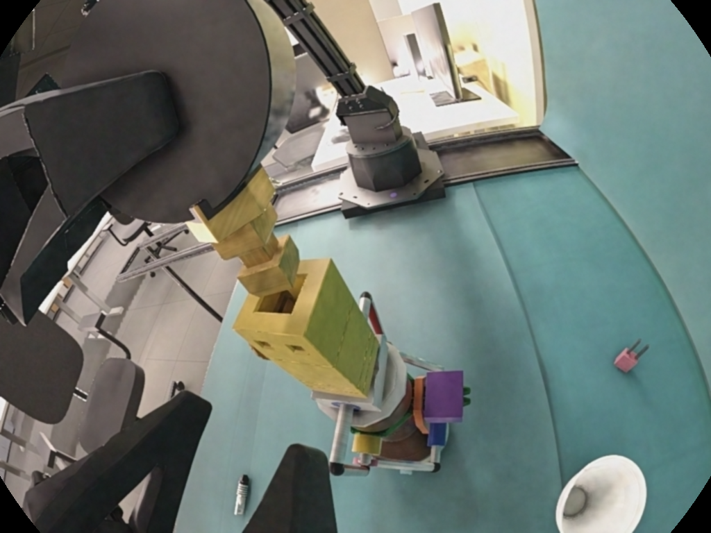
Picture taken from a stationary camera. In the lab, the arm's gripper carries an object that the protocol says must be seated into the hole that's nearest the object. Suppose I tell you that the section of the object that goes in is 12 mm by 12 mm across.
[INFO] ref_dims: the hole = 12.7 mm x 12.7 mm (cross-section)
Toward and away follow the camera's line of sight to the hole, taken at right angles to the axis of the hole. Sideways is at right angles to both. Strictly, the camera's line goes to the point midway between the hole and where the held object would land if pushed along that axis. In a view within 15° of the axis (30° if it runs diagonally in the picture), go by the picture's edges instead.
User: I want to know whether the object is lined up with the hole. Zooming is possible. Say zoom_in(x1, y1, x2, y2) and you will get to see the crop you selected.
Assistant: zoom_in(140, 60, 390, 310)
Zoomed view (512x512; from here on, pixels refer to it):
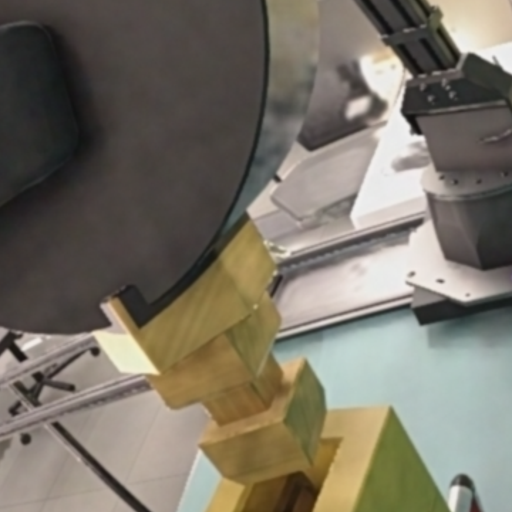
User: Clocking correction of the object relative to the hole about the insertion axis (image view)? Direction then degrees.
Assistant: CW 15 deg
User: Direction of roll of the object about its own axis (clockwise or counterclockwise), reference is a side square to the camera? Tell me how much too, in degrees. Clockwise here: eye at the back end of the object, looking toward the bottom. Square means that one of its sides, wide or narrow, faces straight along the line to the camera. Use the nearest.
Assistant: 34° clockwise
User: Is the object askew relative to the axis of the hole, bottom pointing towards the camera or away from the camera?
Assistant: towards
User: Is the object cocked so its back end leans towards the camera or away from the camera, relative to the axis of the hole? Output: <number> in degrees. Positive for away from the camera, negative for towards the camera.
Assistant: 7
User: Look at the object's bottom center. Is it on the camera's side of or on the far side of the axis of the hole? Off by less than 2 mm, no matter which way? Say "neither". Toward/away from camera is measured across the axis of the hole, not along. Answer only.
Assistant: camera's side
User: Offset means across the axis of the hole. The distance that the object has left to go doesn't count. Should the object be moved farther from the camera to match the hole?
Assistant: Yes
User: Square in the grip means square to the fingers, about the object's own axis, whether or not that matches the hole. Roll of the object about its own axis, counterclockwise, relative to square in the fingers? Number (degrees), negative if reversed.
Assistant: 8
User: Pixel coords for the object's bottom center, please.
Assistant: [286, 449]
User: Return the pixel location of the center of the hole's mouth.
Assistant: [286, 477]
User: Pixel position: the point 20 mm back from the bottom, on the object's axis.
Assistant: [197, 317]
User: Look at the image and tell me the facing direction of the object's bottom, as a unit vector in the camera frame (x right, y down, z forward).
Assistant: [0.35, 0.72, 0.59]
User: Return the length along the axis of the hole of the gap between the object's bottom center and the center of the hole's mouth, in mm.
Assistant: 9.1
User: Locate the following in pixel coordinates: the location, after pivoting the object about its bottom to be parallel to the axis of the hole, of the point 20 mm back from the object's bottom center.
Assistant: [195, 328]
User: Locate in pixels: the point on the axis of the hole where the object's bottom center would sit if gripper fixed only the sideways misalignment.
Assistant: [252, 436]
